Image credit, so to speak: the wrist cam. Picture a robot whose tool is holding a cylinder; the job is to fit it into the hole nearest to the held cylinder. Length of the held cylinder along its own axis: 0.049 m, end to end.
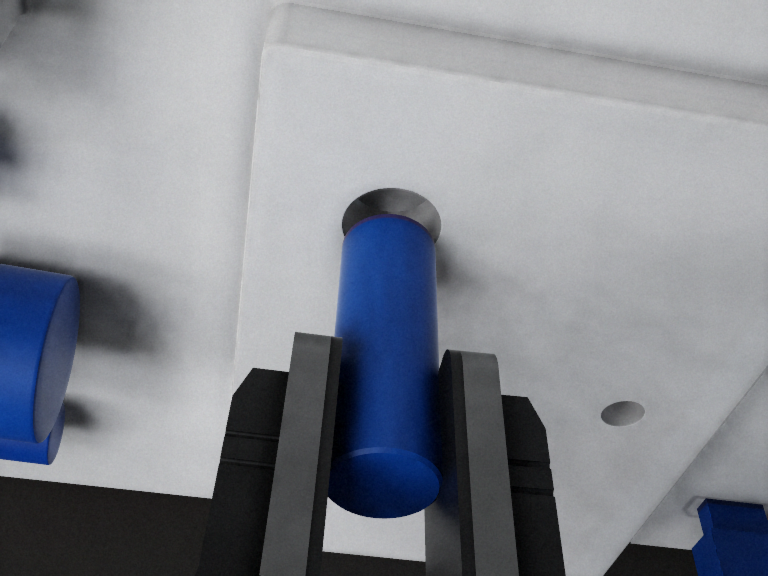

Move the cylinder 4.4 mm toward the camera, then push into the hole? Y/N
No. Swing the cylinder's rear end 2.9 degrees away from the camera, pivoting on its leading end. Then make that move, and guide it straight in.
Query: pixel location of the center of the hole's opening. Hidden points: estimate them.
(391, 226)
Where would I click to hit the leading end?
(388, 248)
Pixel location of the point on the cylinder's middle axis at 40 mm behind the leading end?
(383, 433)
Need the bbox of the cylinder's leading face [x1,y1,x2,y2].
[342, 212, 435, 282]
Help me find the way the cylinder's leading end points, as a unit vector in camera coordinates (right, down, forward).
[0.02, -0.68, 0.73]
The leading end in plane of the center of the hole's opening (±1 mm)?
yes
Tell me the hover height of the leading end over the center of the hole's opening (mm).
0.8 mm
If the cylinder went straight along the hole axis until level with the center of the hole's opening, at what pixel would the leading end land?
(388, 245)
